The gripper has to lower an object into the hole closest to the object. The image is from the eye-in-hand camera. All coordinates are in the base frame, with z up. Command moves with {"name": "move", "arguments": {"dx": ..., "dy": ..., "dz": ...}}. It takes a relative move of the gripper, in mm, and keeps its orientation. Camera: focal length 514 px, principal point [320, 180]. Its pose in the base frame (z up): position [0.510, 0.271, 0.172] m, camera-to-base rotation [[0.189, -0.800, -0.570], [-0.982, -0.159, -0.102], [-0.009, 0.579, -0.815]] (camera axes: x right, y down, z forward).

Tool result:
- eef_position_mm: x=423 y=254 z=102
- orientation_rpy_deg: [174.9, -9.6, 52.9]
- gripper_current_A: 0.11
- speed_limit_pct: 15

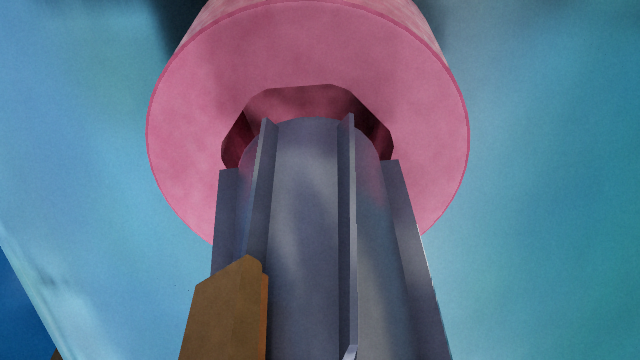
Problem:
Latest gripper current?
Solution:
0.11 A
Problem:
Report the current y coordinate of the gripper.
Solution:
254 mm
